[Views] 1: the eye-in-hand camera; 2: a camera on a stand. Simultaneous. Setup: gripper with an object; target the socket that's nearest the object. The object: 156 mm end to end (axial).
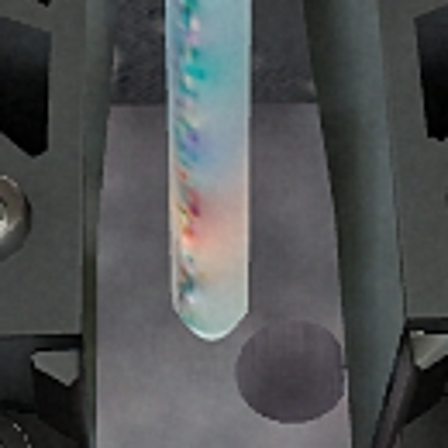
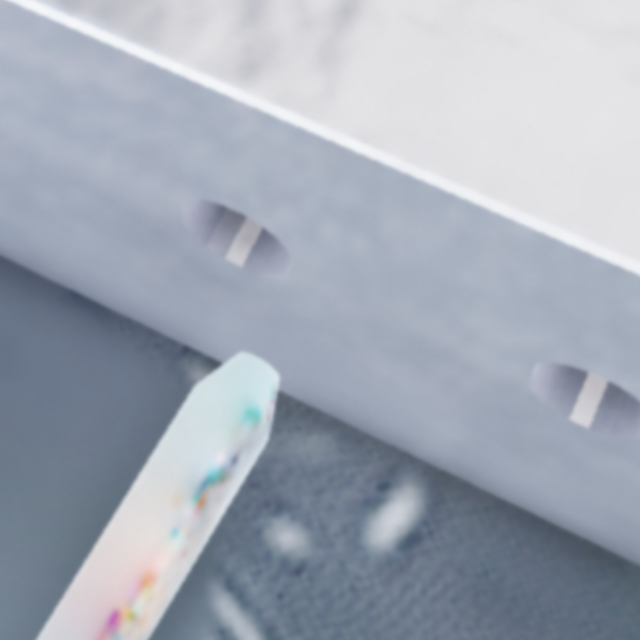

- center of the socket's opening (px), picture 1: (292, 371)
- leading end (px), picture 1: (212, 319)
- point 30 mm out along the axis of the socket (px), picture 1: (278, 188)
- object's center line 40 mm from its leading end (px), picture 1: (210, 69)
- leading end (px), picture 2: (258, 367)
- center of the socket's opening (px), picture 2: (232, 236)
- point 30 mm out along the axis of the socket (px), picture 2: (64, 548)
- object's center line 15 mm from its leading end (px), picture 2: (164, 520)
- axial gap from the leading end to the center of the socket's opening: 0.98 cm
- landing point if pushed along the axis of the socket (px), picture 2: (308, 269)
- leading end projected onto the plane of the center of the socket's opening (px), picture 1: (218, 375)

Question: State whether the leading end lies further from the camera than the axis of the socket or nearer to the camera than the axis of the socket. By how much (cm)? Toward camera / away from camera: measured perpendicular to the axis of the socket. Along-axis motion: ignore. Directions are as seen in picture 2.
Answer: nearer, 0.16 cm

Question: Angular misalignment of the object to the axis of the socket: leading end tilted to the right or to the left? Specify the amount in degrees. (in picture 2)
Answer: right, 4°

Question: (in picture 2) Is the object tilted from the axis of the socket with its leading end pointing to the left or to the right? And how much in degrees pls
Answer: right, 4°
